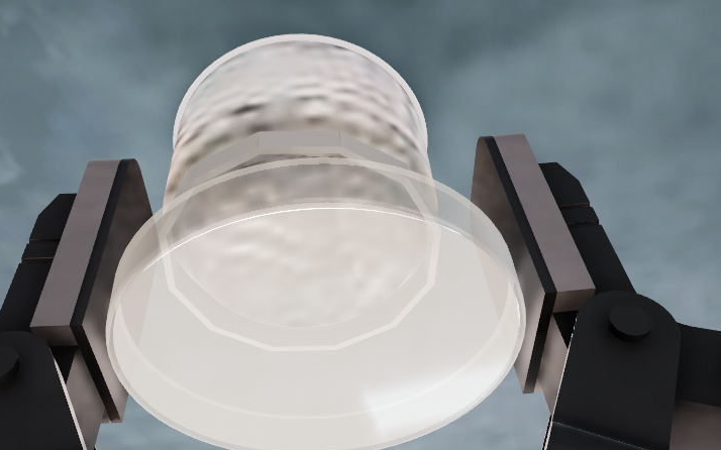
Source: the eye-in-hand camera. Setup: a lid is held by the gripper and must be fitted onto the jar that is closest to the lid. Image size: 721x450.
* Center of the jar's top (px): (301, 260)
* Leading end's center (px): (317, 312)
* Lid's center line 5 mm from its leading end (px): (318, 338)
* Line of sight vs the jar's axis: 43°
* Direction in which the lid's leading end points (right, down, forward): [-0.06, -0.71, 0.70]
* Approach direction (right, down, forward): [-0.04, -0.66, 0.75]
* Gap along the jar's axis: 26 mm
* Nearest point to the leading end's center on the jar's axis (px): (302, 370)
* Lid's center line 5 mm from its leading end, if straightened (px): (318, 337)
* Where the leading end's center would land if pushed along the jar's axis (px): (314, 202)

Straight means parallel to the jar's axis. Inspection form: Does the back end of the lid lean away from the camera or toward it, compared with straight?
The back end leans 4° away from the camera.

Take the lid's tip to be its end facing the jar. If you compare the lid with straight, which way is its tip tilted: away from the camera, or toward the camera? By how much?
Toward the camera, 4 degrees

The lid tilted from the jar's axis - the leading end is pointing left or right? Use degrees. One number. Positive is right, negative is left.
-1

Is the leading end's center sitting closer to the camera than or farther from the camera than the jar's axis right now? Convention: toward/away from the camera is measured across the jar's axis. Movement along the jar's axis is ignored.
Closer

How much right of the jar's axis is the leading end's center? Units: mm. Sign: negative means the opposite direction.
2
